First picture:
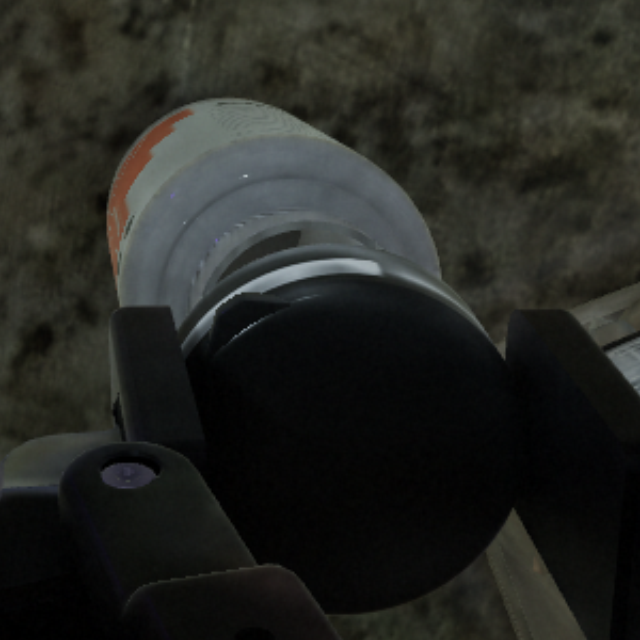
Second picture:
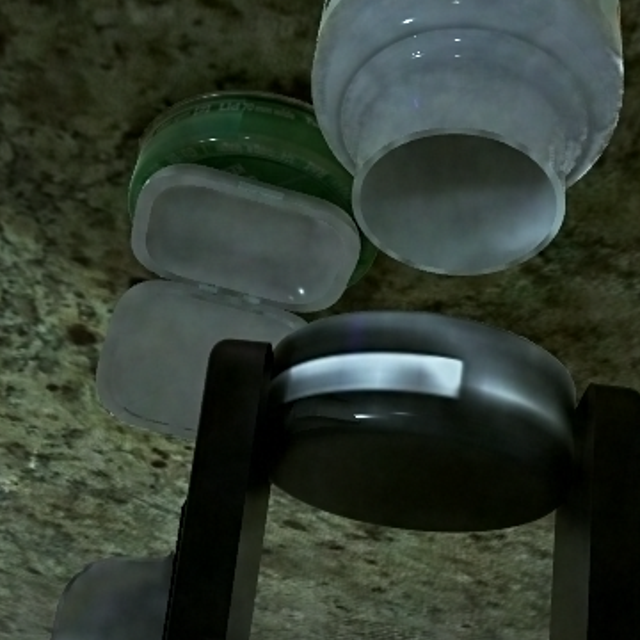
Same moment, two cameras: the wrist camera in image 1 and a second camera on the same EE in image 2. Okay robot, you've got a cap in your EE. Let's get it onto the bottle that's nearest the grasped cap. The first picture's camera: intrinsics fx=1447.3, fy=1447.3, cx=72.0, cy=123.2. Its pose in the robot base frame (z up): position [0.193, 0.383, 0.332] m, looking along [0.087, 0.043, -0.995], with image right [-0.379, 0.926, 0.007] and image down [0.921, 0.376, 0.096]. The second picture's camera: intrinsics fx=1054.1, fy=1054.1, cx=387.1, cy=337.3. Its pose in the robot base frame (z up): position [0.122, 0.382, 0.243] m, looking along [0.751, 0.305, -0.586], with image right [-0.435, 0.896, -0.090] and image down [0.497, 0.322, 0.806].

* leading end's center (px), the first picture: (326, 402)
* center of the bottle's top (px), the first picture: (307, 332)
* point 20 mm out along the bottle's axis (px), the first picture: (333, 371)
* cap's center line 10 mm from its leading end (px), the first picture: (340, 441)
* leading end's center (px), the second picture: (421, 382)
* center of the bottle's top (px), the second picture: (457, 207)
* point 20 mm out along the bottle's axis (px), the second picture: (449, 314)
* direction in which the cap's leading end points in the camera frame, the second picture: [0.12, -0.88, 0.45]
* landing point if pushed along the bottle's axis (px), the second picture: (436, 208)
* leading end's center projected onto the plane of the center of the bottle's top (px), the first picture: (285, 338)
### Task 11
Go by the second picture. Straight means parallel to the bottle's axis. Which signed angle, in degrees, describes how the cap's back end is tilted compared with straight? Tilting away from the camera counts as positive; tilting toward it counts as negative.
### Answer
+9°
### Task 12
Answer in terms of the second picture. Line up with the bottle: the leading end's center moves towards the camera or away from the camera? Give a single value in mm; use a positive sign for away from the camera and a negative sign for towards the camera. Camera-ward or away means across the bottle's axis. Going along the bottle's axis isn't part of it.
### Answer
-1
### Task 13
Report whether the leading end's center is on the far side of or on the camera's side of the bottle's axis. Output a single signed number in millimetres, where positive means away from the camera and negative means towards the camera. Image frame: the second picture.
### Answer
1
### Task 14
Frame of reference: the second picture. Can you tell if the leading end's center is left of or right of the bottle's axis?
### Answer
left
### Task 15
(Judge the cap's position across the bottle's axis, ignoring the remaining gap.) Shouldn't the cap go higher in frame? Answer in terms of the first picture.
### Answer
Yes
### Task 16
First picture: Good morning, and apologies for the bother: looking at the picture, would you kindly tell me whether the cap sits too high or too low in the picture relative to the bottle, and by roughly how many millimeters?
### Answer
Too low, by 1 mm
